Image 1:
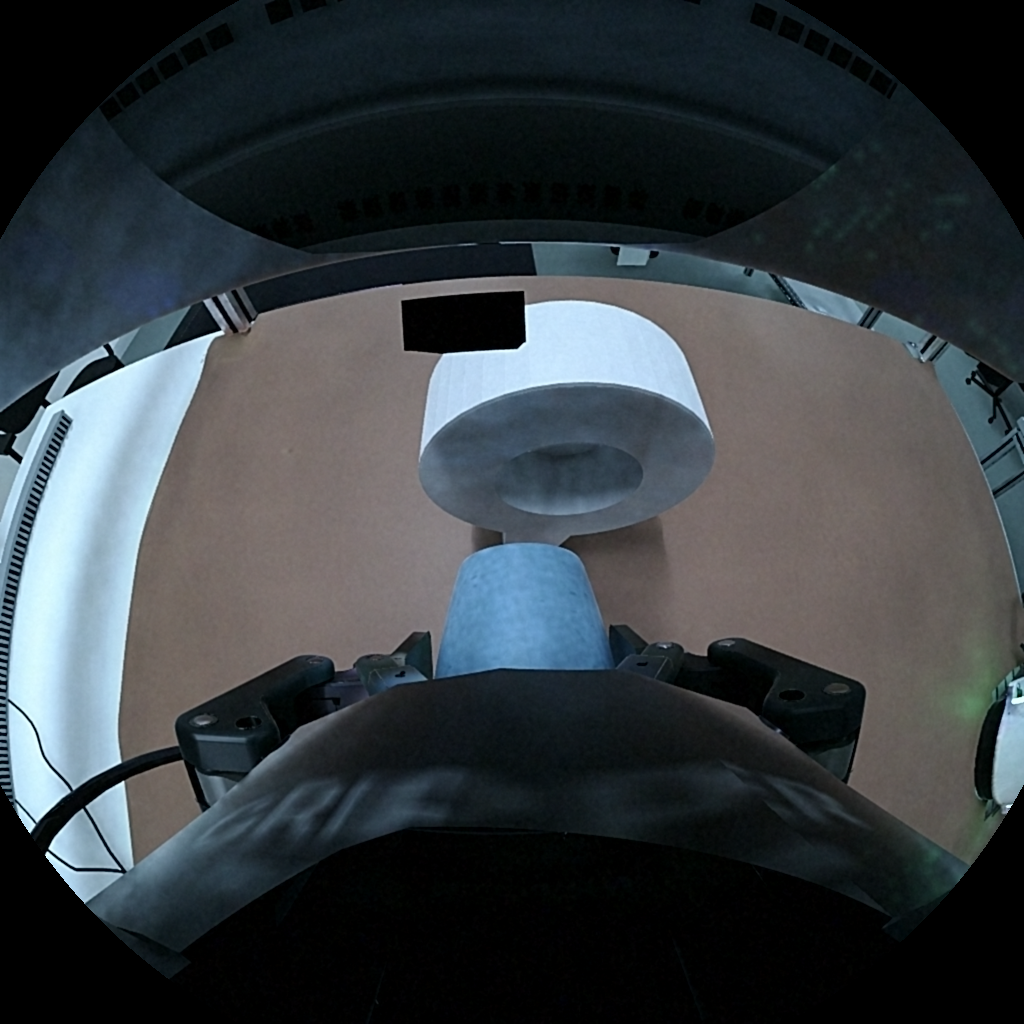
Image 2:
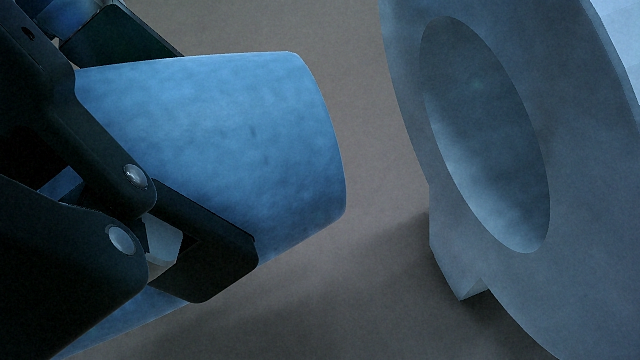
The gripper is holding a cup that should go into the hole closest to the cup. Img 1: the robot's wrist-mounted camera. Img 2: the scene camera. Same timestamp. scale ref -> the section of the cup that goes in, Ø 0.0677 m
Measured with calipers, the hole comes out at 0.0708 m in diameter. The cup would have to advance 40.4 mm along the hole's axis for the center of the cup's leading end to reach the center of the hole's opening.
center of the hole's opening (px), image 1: (569, 484)
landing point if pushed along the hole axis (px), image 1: (519, 485)
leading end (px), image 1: (521, 568)
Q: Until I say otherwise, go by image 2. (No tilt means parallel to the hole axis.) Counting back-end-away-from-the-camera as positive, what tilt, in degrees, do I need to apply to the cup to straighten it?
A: 6 degrees
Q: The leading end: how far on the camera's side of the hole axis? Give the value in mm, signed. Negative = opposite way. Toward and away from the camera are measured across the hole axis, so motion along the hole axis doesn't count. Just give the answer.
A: -15.6
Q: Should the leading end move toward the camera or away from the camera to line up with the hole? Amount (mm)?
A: toward, 15.6 mm
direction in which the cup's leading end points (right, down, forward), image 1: [-0.03, -0.85, 0.52]
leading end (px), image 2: (317, 135)
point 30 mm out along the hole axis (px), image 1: (573, 544)
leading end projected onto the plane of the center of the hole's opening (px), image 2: (436, 89)
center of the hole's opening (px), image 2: (474, 137)
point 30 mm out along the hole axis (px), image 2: (378, 175)
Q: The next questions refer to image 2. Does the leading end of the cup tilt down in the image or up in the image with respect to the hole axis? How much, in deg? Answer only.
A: down, 4°
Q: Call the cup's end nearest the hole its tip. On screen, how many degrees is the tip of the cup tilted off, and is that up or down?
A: 4°, down
